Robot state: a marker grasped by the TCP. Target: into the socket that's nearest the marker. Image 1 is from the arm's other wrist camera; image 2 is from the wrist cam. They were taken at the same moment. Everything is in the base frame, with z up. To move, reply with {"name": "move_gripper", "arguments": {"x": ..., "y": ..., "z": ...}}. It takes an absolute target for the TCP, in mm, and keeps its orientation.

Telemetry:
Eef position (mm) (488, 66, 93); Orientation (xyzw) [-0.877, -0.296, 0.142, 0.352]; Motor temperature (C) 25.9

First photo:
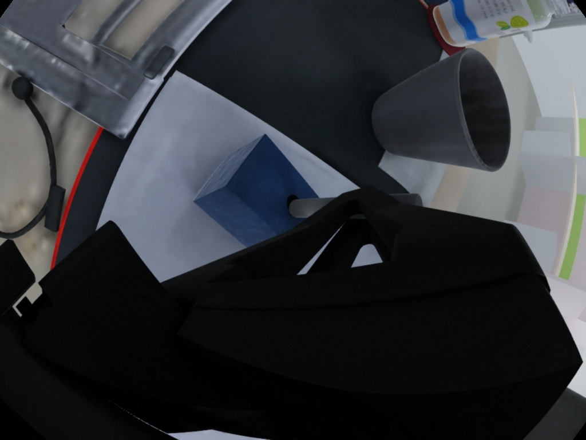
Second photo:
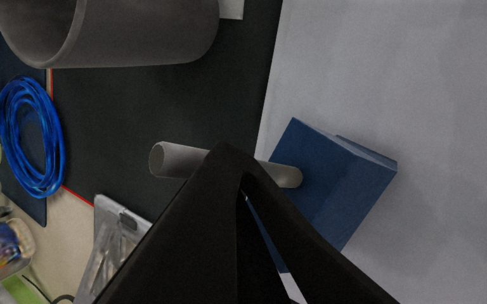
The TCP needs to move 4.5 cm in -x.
{"name": "move_gripper", "arguments": {"x": 443, "y": 66, "z": 93}}
